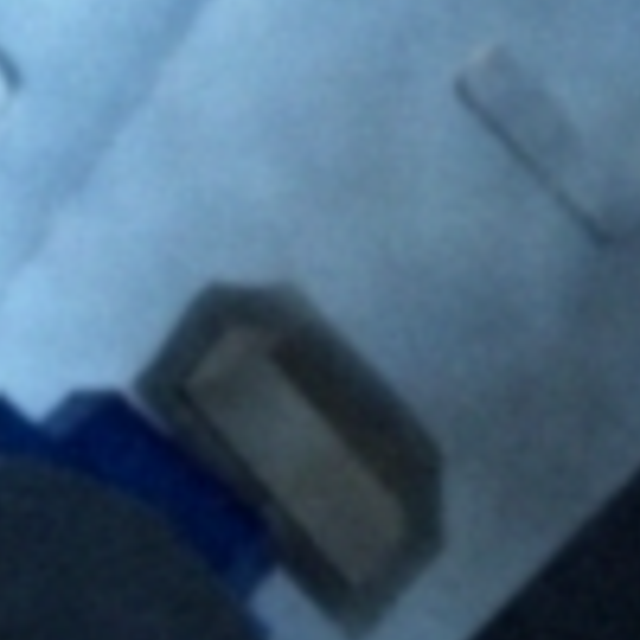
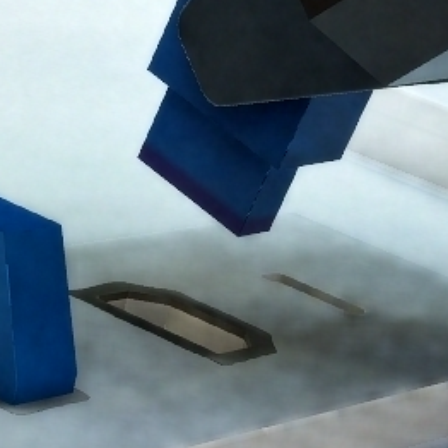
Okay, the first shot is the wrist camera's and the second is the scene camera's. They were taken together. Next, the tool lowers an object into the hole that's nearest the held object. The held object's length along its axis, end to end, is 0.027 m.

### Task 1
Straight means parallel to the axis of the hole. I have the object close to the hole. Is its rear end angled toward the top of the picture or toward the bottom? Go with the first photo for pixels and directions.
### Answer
Bottom

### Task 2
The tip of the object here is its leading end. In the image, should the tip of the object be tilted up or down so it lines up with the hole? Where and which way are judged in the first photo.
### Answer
down

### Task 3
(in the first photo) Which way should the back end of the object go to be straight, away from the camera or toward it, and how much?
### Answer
Away from the camera, 4 degrees.
